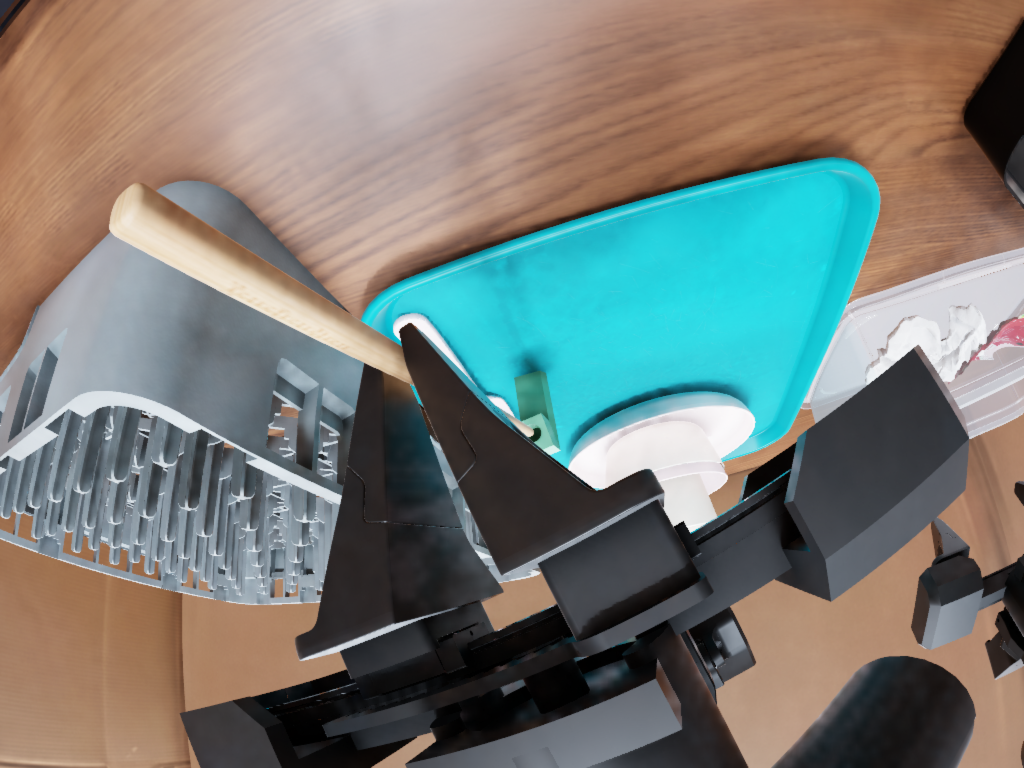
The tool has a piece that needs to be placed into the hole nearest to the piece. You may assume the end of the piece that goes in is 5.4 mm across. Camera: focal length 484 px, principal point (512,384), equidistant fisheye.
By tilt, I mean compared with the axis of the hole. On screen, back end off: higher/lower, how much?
Lower, 2°

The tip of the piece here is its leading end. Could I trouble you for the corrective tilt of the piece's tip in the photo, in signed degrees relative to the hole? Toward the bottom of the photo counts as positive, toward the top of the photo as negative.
+2°

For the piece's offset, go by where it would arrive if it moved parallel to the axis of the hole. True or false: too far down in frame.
True

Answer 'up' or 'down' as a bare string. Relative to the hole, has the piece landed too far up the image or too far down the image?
down

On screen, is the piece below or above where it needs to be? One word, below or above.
below

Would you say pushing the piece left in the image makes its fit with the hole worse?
No

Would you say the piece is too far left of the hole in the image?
No

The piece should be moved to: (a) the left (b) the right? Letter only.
a
